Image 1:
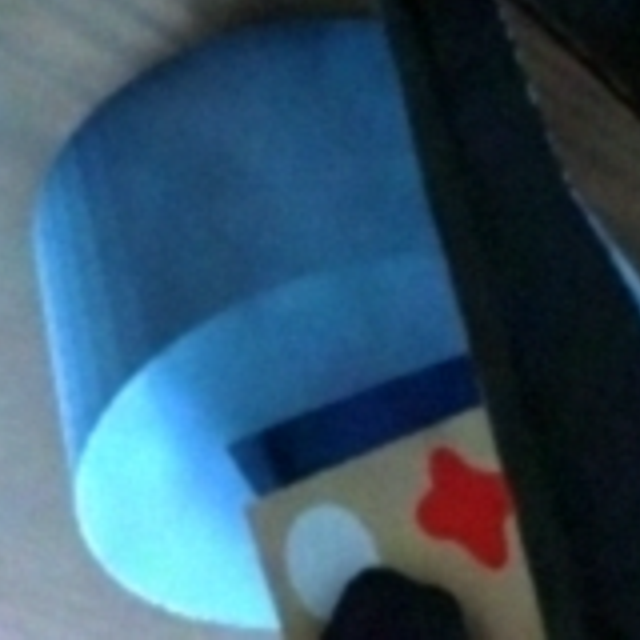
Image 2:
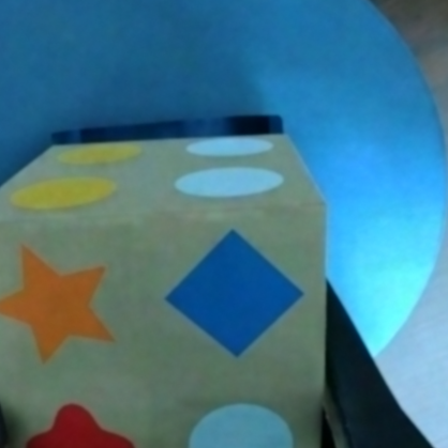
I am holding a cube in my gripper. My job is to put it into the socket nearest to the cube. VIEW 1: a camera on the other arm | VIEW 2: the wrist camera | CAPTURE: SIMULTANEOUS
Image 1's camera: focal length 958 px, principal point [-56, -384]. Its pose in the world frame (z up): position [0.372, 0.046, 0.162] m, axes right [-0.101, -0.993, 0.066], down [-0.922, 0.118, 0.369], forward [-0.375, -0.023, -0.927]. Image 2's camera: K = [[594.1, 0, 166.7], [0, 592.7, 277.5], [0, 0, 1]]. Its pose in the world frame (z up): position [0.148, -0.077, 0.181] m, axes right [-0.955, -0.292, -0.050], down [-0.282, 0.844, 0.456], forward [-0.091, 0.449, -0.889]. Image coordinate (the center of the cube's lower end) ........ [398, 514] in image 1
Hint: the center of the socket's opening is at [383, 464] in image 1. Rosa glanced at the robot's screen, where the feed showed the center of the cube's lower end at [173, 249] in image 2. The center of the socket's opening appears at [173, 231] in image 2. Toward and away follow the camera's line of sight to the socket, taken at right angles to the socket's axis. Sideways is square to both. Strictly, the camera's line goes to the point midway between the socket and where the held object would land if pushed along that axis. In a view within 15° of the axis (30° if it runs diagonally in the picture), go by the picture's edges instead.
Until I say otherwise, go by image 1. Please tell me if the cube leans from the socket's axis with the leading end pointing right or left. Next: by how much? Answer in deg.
3° left
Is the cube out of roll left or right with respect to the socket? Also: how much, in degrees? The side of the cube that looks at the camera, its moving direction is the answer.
1° right
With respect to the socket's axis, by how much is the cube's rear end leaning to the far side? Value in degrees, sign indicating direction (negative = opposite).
-1
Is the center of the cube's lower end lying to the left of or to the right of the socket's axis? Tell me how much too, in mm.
1.0 mm left
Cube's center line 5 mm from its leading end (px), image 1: [413, 547]
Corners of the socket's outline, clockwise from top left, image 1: [220, 444], [473, 348], [537, 482], [304, 565]
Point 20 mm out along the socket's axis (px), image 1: [438, 597]
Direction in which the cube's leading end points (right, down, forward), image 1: [-0.10, -0.34, 0.94]
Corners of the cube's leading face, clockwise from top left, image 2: [51, 143], [287, 132], [282, 343], [79, 346]
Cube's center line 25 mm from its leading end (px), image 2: [166, 300]
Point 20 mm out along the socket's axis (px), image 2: [169, 270]
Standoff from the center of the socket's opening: 7.7 mm
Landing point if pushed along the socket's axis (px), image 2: [175, 235]
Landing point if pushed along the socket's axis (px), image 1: [379, 466]
